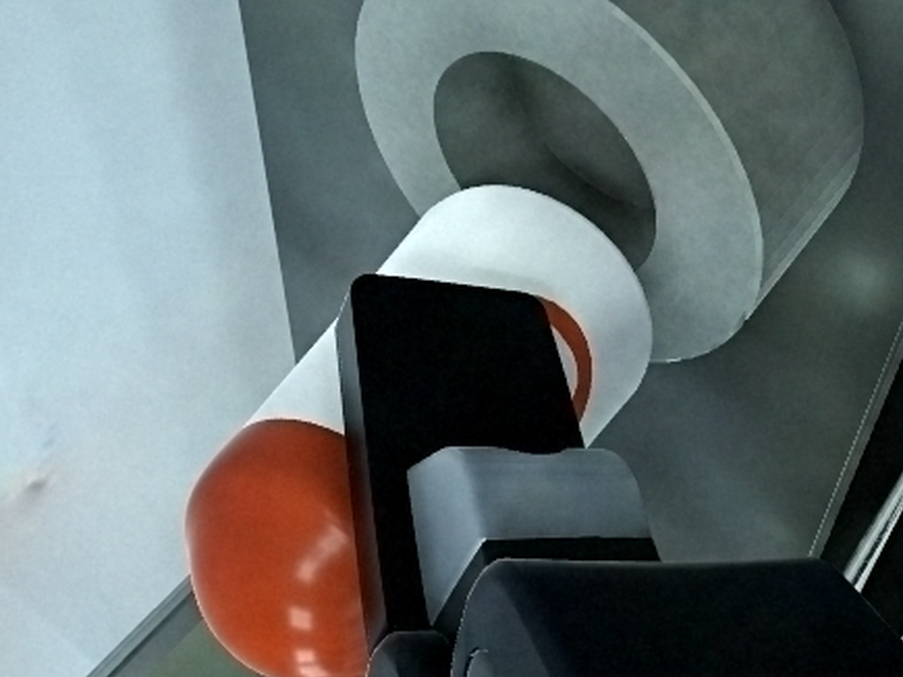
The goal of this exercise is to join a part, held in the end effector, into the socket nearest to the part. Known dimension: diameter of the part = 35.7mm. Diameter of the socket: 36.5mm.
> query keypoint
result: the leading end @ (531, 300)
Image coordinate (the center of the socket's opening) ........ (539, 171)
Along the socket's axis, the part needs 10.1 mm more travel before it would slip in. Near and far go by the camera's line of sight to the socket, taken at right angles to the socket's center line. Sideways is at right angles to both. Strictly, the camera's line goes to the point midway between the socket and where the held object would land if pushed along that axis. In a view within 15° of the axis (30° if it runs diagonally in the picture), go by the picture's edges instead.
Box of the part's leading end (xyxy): [415, 180, 655, 411]
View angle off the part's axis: 43°
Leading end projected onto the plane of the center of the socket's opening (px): (575, 254)
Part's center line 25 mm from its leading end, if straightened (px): (406, 430)

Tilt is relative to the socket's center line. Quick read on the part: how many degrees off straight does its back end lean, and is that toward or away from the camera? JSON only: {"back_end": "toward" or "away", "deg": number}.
{"back_end": "toward", "deg": 16}

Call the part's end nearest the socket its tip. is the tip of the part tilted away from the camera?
yes

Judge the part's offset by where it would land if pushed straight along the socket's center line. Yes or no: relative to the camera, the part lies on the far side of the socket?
Yes

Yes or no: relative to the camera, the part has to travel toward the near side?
Yes

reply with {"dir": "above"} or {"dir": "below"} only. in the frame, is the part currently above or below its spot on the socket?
{"dir": "below"}

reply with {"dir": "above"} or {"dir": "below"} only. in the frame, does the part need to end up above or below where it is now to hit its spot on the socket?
{"dir": "above"}
